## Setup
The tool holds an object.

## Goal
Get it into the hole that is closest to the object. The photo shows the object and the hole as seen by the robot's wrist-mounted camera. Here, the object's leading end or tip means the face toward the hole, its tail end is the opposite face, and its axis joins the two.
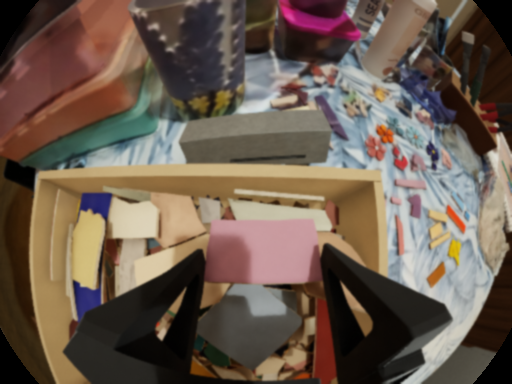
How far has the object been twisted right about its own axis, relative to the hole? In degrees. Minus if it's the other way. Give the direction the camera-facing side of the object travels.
4

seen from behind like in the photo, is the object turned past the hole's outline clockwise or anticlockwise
clockwise

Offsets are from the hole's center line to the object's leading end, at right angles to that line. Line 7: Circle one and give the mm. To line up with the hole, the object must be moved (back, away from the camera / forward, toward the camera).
Back, away from the camera, 7 mm

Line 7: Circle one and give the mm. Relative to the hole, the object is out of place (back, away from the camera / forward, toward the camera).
Forward, toward the camera, 7 mm

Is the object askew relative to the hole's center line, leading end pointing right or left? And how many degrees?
0°

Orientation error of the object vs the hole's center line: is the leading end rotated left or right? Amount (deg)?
0°

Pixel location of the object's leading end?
x=262, y=220

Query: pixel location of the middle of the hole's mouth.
x=267, y=158

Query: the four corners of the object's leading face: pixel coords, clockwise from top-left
x=211, y=219, x=313, y=217, x=312, y=220, x=212, y=222

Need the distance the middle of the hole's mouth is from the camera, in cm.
18.3 cm

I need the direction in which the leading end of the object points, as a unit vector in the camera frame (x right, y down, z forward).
[0.01, -0.79, 0.61]

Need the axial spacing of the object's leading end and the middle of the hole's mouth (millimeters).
69 mm

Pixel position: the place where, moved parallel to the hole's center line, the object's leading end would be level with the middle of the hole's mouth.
x=261, y=152

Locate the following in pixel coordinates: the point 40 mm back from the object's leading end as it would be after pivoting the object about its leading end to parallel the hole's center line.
x=262, y=279
